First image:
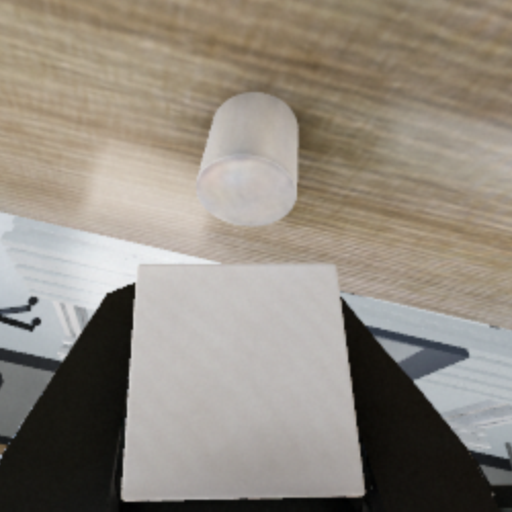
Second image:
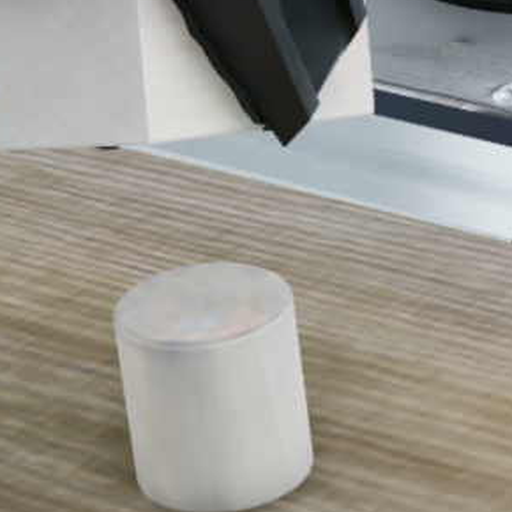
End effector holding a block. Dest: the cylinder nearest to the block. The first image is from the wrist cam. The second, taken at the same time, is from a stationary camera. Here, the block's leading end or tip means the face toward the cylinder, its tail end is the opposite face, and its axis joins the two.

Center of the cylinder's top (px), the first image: (245, 195)
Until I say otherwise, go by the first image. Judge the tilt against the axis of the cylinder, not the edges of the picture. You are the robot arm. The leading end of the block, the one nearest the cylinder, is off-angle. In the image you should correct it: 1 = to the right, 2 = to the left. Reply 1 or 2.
1
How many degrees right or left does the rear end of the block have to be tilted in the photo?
10° left.
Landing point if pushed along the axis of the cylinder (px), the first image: (238, 193)
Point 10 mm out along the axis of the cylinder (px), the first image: (241, 222)
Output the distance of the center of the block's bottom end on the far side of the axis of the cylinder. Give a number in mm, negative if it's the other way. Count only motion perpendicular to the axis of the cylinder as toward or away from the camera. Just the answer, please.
0
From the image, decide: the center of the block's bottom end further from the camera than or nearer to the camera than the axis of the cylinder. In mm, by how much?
0 mm
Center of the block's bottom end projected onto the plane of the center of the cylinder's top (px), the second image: (211, 305)
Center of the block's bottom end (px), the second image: (187, 132)
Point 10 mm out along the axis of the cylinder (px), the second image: (194, 247)
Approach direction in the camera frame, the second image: [0.13, 0.90, 0.42]
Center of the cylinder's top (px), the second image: (202, 302)
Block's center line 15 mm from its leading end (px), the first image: (223, 360)
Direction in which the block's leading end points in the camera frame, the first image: [-0.01, -0.95, 0.33]
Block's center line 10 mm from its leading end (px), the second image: (183, 68)
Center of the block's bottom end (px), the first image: (223, 289)
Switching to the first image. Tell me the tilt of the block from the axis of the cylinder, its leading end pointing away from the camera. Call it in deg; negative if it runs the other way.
-21
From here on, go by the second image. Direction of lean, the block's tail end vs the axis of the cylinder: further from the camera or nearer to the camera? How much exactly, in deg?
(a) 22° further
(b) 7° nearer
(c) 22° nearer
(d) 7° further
a
